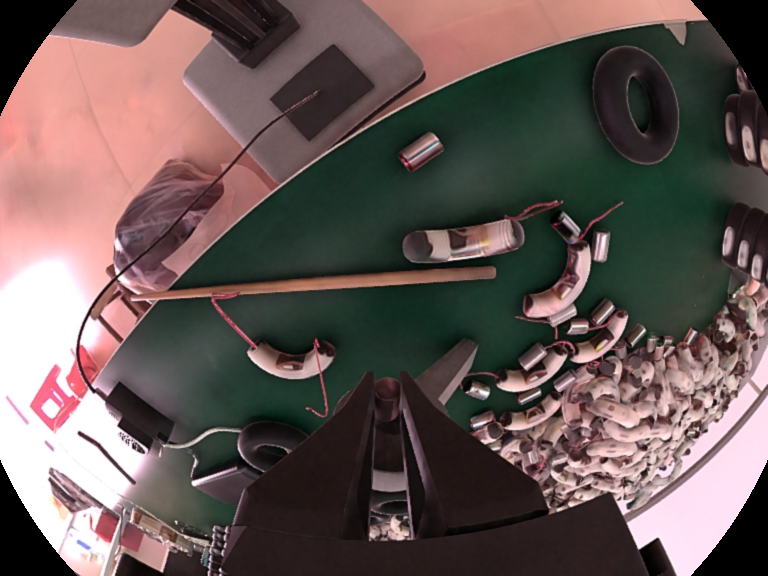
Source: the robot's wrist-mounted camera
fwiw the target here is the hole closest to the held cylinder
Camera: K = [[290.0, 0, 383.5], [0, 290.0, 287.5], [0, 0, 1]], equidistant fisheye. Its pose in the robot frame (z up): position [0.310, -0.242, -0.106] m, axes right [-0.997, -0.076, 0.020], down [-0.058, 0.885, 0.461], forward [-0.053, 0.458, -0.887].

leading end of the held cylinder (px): (385, 411)
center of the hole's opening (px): (392, 420)
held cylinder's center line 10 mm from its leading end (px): (387, 399)
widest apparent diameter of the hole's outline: 35 px
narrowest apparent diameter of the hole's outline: 27 px
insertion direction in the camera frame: [-0.08, 0.89, 0.46]
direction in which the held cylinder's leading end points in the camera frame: [-0.05, 0.81, 0.58]
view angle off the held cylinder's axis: 30.3°
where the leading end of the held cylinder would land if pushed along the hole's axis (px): (385, 415)
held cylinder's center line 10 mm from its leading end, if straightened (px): (387, 396)
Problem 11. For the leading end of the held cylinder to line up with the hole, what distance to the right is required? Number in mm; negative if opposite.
4
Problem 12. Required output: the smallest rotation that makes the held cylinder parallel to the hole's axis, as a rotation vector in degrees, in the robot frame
[8, 0, -2]
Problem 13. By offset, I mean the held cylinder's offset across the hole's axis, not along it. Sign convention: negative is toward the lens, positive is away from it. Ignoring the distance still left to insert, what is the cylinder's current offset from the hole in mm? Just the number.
2
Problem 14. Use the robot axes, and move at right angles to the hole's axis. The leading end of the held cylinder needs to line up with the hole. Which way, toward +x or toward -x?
-x
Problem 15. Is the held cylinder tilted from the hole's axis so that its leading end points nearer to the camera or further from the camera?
further
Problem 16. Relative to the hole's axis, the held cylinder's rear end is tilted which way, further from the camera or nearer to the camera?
nearer
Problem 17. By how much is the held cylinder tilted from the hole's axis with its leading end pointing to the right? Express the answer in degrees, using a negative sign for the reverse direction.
0.5
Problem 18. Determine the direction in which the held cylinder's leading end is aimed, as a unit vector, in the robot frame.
[-0.03, 0.99, -0.14]
